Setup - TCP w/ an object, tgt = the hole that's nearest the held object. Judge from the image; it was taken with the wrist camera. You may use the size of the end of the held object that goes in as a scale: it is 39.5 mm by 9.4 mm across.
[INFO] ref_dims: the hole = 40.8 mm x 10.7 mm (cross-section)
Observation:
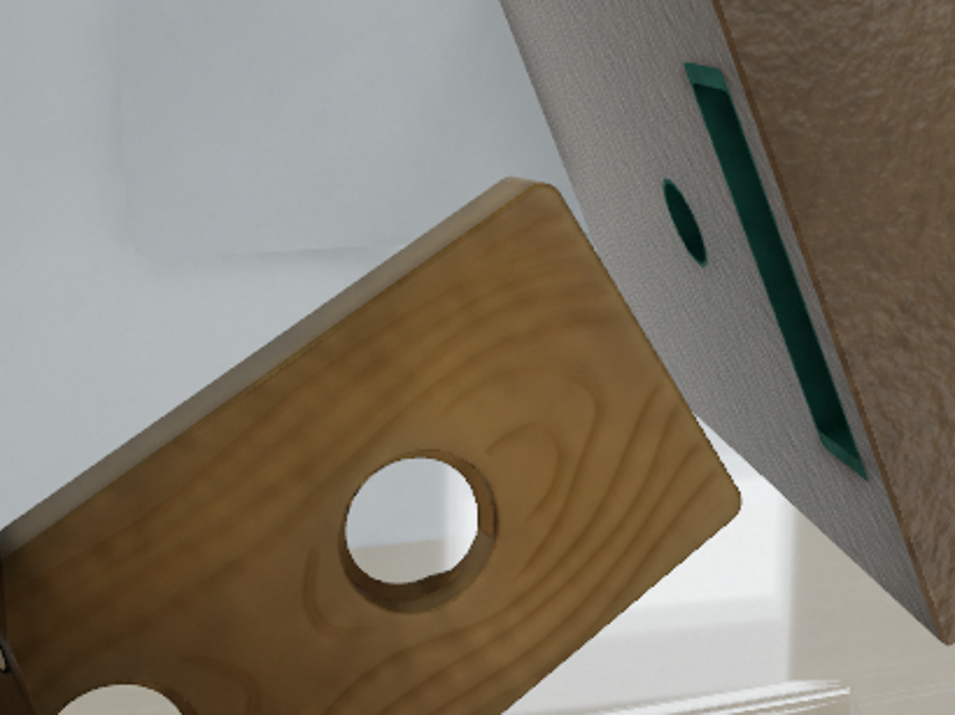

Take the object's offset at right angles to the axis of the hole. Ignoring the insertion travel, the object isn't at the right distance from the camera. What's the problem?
It's too close to the camera.

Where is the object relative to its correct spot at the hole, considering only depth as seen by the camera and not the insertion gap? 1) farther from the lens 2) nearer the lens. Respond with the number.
2

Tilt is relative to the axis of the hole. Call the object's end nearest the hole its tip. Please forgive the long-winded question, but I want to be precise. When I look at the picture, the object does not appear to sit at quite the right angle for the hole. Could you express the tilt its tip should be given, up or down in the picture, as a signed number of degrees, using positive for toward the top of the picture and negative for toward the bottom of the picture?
-12.3°

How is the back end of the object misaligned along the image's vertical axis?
Tilted down

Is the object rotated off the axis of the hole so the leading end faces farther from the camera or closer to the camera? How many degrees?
Farther, 5.1°

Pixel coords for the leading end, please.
(635, 338)

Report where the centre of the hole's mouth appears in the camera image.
(775, 271)

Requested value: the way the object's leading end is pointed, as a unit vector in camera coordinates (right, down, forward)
[0.77, -0.55, 0.30]

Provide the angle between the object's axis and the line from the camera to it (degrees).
75.9°

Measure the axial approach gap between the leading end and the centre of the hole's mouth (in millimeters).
17 mm
